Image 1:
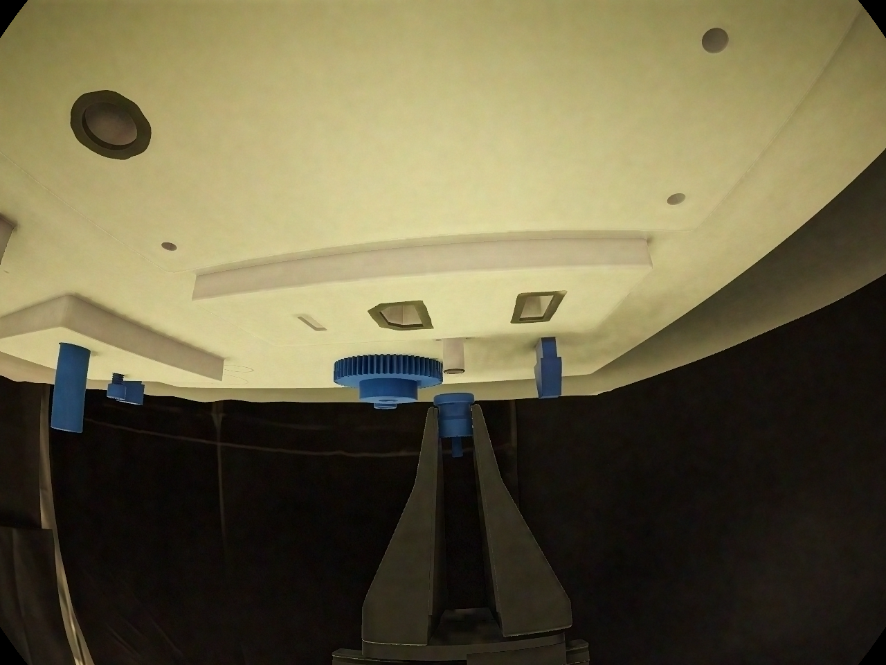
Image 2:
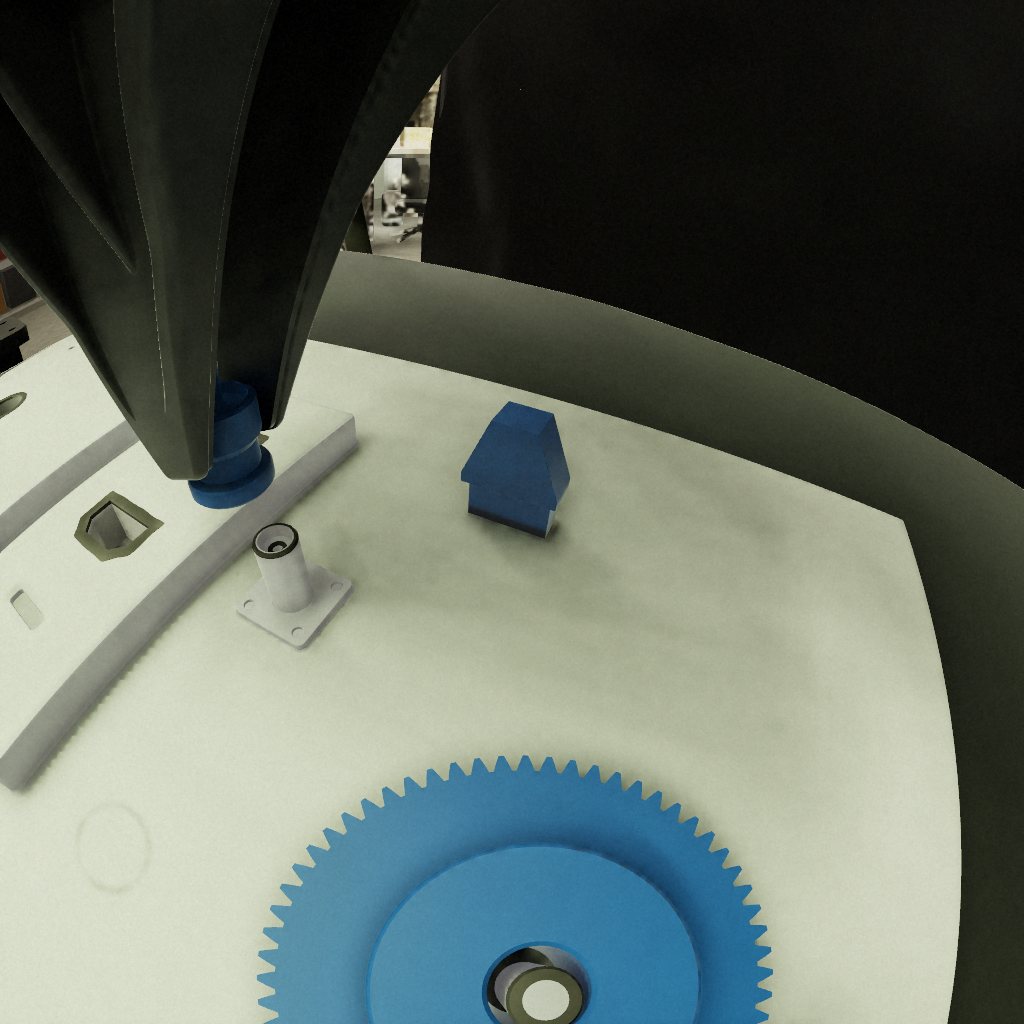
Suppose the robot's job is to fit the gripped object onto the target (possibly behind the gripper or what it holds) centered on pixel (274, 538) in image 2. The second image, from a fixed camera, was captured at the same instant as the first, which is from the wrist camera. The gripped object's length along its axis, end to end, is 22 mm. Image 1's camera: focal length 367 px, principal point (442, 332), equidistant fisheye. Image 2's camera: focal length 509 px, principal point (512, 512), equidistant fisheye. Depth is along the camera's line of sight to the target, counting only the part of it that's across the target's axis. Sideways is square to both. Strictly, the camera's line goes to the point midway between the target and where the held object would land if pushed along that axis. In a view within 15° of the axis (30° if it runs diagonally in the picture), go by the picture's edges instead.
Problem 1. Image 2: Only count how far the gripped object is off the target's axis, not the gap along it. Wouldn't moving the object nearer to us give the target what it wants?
Yes
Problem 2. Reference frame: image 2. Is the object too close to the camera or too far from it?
Too far
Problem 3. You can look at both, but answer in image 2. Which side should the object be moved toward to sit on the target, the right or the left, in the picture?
right
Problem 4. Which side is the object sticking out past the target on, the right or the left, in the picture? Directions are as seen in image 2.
left
